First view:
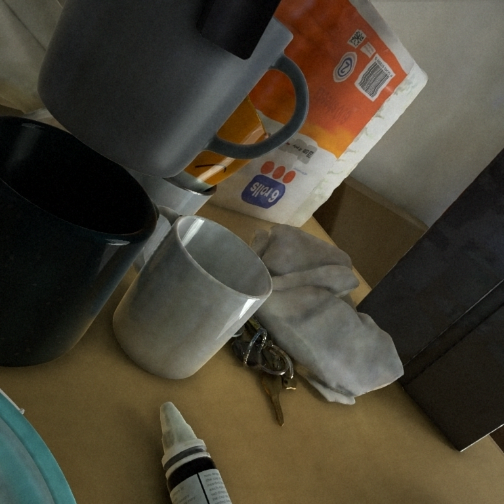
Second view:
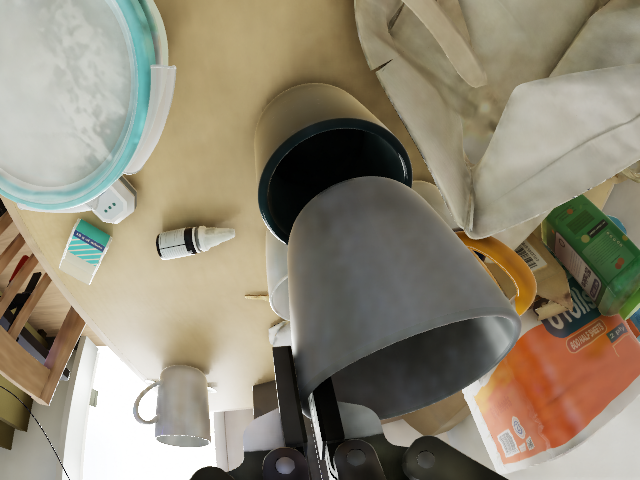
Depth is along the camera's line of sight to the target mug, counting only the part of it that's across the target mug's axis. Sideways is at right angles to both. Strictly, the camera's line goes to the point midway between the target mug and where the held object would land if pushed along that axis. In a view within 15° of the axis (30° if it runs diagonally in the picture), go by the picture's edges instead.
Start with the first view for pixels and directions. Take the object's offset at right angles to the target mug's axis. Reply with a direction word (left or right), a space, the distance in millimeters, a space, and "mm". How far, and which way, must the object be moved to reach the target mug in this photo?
left 5 mm
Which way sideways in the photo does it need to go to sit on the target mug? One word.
left
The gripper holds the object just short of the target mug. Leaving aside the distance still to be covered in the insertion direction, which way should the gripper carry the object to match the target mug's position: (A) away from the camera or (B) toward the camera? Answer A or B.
B
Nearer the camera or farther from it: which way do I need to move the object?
Nearer the camera.
